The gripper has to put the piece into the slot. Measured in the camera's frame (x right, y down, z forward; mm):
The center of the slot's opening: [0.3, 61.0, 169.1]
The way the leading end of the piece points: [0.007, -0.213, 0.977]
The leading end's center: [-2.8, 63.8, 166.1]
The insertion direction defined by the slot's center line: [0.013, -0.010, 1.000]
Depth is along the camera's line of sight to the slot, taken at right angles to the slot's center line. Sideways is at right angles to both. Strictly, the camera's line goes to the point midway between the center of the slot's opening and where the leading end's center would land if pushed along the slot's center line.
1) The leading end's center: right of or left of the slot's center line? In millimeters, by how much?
left, 2.9 mm
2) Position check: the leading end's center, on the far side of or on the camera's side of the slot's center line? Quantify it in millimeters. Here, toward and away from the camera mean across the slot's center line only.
far side, 2.9 mm
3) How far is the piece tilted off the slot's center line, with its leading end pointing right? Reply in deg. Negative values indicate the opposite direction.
-0.9
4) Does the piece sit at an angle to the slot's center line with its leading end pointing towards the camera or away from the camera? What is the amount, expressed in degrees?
towards, 11.7 degrees
